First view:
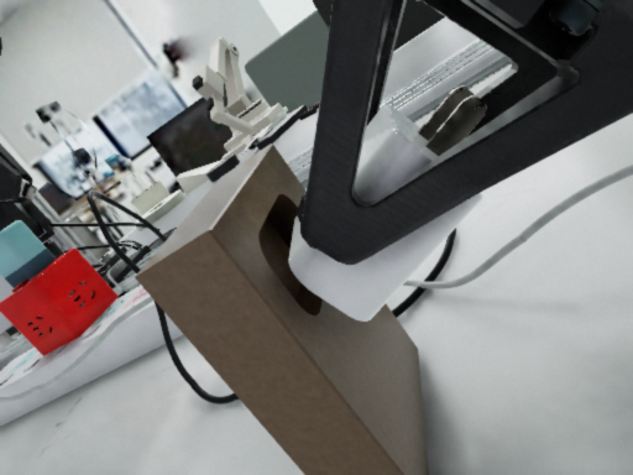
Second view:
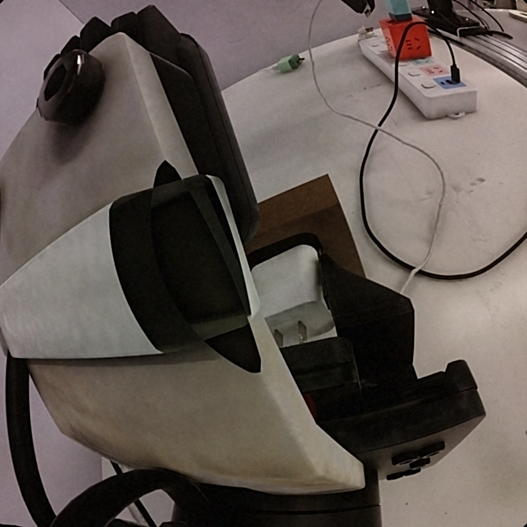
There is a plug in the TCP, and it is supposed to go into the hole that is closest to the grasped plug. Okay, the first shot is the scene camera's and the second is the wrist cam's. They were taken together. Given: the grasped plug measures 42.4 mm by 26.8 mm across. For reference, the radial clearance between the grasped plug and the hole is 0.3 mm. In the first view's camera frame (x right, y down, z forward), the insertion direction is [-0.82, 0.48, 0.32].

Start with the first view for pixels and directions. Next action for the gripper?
Swing the plug's rear end 19° down in the image and 4° away from the camera, pivoting on its leading end. Roll it 4° clockwise, as seen from its rear end. Move the plug 8.1 mm up in the image. Then slide it straight in.
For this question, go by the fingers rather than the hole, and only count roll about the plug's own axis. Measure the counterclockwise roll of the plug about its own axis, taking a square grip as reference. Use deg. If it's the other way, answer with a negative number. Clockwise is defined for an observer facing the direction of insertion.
11
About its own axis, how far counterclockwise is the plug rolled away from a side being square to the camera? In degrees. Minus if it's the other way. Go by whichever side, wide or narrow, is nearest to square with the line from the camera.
17
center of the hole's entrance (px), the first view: (298, 250)
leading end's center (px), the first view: (330, 264)
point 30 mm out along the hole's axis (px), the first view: (389, 197)
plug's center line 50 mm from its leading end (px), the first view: (452, 120)
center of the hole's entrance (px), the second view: (285, 254)
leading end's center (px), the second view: (287, 271)
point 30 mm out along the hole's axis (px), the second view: (292, 301)
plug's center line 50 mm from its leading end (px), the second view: (290, 342)
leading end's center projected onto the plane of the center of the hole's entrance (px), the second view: (285, 262)
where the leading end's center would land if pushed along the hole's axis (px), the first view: (311, 275)
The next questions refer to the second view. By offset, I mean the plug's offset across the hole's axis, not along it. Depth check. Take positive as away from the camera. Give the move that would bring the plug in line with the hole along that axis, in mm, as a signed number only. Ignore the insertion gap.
-8.1
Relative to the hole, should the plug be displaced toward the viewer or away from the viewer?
Toward the viewer
